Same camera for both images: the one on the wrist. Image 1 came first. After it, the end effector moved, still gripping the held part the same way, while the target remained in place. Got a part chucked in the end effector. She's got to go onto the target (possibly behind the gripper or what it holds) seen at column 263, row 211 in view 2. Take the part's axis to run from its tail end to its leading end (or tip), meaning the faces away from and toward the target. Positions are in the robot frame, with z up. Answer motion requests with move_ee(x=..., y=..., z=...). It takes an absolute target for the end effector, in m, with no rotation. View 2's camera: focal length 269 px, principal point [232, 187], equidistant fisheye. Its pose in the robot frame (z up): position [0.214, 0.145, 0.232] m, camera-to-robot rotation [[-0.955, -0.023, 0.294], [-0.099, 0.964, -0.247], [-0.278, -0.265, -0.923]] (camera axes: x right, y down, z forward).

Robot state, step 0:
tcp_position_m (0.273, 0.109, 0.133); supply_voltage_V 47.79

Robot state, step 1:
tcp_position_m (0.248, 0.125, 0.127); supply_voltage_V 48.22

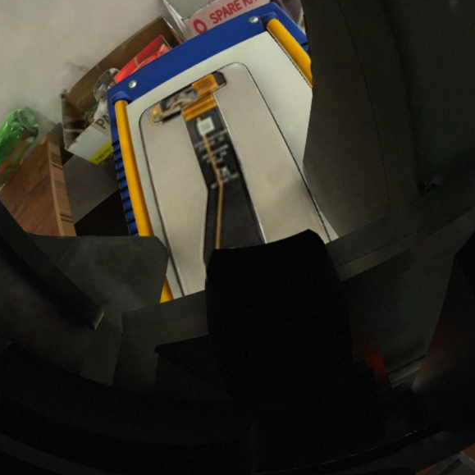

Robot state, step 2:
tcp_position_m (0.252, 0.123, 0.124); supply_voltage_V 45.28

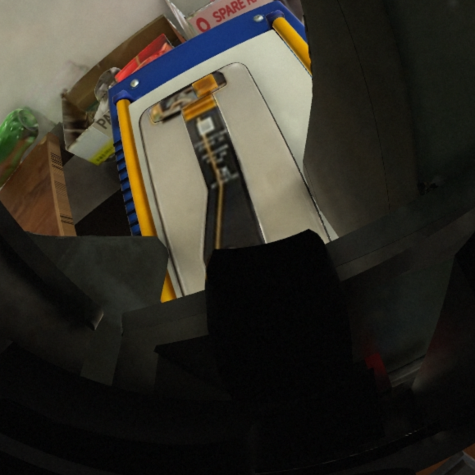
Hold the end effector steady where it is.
move_ee(x=0.252, y=0.123, z=0.124)
